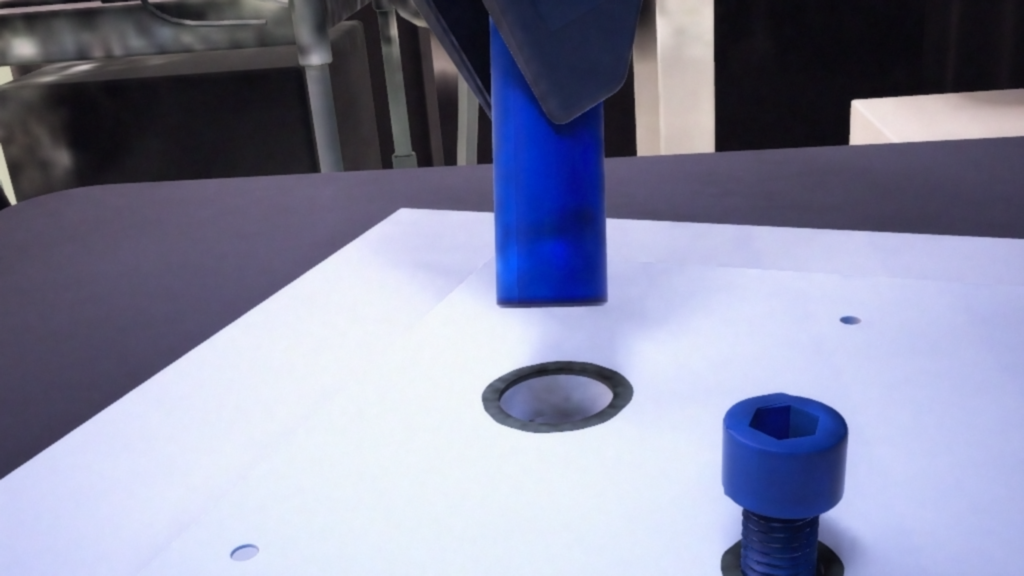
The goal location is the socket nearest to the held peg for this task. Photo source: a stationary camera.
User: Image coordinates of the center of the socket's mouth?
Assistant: (555, 394)
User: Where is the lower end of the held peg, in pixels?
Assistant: (552, 306)
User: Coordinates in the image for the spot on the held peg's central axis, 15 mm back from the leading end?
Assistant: (549, 202)
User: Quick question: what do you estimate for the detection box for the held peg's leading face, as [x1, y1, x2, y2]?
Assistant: [496, 305, 607, 308]
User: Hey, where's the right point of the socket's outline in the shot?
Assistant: (613, 390)
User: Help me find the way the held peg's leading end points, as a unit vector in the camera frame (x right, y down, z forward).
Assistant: [0.02, 1.00, -0.01]
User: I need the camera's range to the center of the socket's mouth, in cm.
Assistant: 15.9 cm
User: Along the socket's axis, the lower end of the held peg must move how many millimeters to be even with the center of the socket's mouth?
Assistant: 14 mm
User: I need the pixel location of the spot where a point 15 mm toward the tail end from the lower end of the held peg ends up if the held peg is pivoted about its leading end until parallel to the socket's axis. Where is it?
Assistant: (544, 206)
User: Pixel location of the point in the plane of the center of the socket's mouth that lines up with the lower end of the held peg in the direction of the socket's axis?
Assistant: (558, 394)
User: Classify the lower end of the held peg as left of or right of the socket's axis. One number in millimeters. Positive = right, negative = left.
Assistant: 0
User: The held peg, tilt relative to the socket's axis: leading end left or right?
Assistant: Left
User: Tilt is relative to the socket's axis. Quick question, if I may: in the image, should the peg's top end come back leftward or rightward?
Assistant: It should come back 3° leftward.
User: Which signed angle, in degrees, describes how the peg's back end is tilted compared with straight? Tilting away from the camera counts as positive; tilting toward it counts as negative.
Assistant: +23°
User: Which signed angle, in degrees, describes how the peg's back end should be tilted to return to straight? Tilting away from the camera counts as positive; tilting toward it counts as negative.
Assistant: -23°
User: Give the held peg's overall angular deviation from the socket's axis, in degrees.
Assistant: 23
